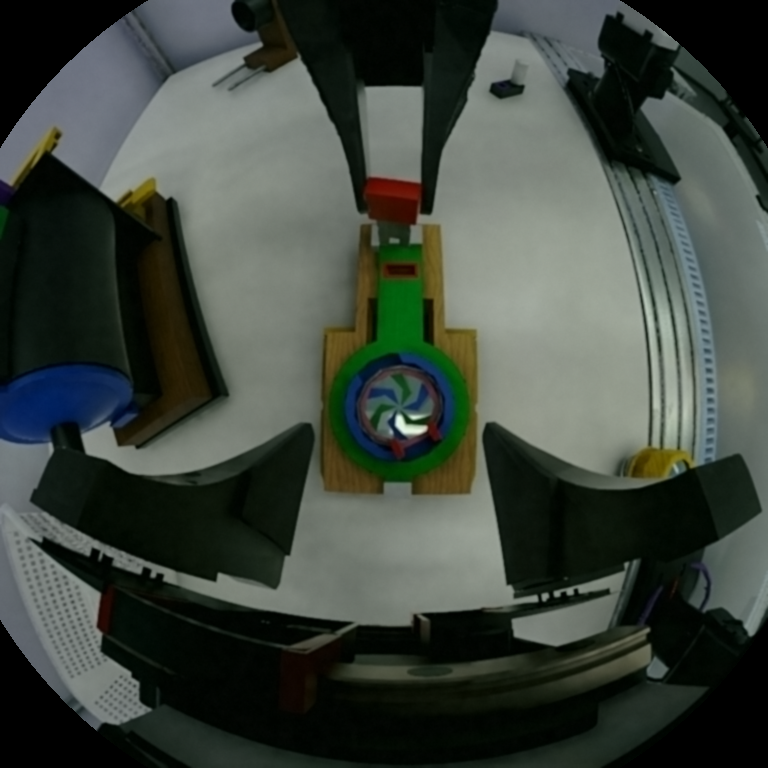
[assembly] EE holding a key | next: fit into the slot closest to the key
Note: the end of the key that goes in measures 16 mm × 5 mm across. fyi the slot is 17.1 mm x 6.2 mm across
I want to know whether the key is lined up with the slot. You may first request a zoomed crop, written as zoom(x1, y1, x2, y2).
zoom(330, 160, 460, 290)
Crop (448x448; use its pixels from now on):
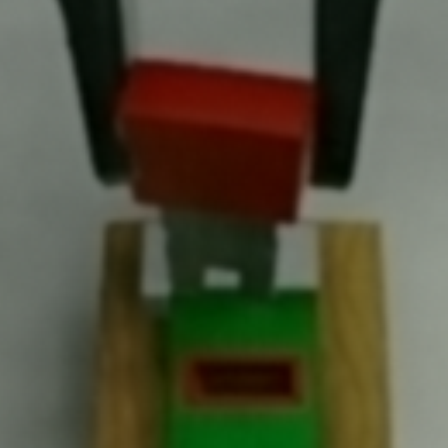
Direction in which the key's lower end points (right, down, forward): [0.05, 0.03, 1.00]
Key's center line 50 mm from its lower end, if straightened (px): [214, 89]
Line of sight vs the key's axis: 27°

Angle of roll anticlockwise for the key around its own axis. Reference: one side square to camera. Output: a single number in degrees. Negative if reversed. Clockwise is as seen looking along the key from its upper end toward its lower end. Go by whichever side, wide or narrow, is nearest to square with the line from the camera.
-12

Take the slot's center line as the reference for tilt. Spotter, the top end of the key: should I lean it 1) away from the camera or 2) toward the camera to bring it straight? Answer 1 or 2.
1

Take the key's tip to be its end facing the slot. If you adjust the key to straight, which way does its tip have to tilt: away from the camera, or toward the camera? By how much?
Toward the camera, 3 degrees
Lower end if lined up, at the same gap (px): [242, 293]
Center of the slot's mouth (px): [242, 379]

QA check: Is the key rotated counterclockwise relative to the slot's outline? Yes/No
No

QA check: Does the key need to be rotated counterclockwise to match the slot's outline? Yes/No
Yes

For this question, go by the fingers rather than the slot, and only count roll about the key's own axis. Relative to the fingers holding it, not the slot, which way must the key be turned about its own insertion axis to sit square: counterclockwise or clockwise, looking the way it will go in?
Counterclockwise

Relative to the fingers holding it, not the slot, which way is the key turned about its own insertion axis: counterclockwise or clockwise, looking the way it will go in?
Clockwise
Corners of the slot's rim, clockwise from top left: [195, 364], [290, 364], [290, 396], [195, 395]
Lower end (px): [223, 293]
